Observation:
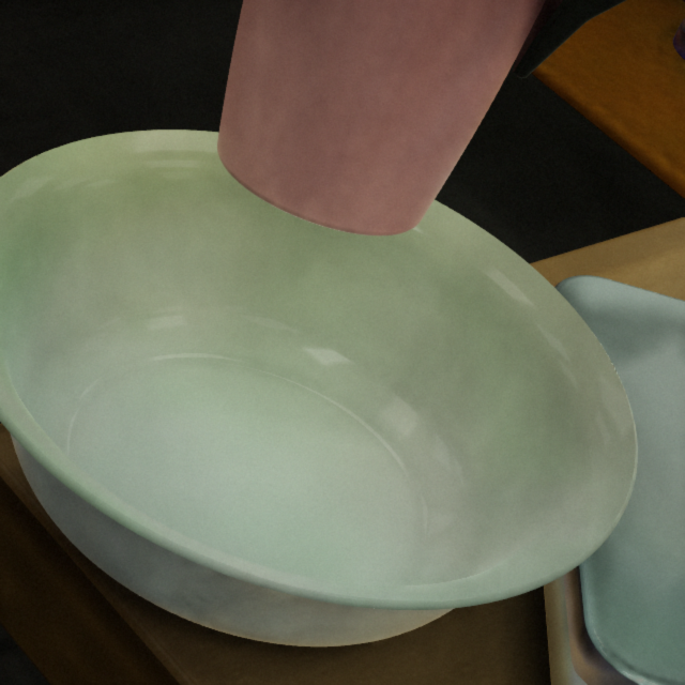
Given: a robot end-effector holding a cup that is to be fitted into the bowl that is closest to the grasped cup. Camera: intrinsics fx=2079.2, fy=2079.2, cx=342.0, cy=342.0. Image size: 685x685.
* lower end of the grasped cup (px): (318, 185)
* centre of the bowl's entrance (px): (304, 339)
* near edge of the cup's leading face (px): (302, 222)
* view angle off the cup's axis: 69 deg
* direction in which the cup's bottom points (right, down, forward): [-0.33, 0.84, 0.42]
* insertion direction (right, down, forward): [-0.31, 0.76, 0.58]
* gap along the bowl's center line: 27.7 mm
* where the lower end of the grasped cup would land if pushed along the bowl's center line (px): (281, 282)
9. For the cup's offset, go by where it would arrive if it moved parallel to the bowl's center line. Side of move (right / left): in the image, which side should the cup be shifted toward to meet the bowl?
Right
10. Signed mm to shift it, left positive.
-9.5 mm
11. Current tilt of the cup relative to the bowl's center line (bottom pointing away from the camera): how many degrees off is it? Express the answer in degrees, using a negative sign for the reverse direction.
-10
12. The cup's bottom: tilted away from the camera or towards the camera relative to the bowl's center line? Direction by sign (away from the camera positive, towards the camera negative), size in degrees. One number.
-10
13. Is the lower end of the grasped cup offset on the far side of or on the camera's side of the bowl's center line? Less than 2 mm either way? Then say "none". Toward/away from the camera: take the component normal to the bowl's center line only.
far side
